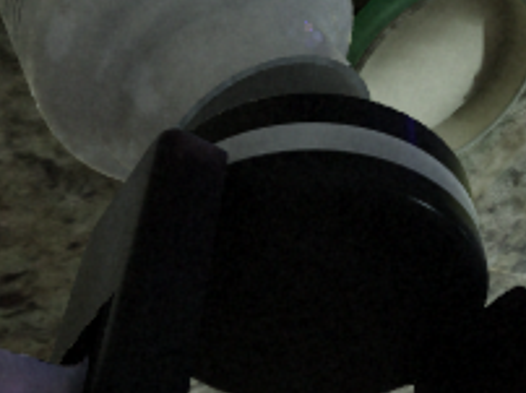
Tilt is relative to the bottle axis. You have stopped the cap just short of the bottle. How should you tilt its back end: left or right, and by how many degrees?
Right, 23°
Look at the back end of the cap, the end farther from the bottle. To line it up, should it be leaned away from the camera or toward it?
Away
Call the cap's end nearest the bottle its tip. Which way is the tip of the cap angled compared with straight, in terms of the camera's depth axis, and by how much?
Away from the camera, 13°
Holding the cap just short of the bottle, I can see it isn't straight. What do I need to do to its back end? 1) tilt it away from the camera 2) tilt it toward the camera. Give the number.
1
